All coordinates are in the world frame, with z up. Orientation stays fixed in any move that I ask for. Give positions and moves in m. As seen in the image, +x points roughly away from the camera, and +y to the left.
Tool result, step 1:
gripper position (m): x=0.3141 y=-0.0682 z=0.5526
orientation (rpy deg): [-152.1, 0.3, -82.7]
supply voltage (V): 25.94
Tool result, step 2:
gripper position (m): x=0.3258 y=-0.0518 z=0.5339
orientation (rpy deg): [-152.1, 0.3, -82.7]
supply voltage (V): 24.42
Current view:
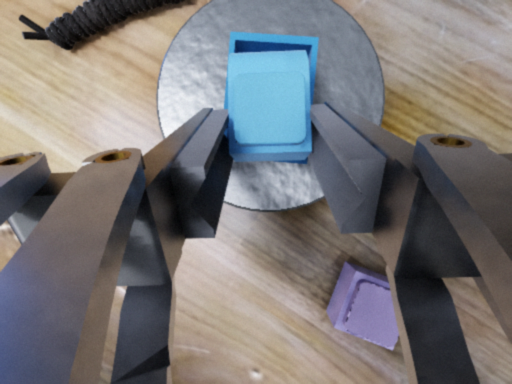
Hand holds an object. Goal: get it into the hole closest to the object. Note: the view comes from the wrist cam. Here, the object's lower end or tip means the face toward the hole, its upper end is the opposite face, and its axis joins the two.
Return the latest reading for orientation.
[-152.1, 0.3, -82.7]

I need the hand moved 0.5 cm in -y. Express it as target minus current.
x=0.0000 y=-0.0050 z=0.0000

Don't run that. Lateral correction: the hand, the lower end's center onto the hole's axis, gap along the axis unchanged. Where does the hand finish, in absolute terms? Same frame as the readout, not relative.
x=0.3335 y=-0.0512 z=0.5339

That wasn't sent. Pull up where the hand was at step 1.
x=0.3141 y=-0.0682 z=0.5526

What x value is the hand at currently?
0.3258 m
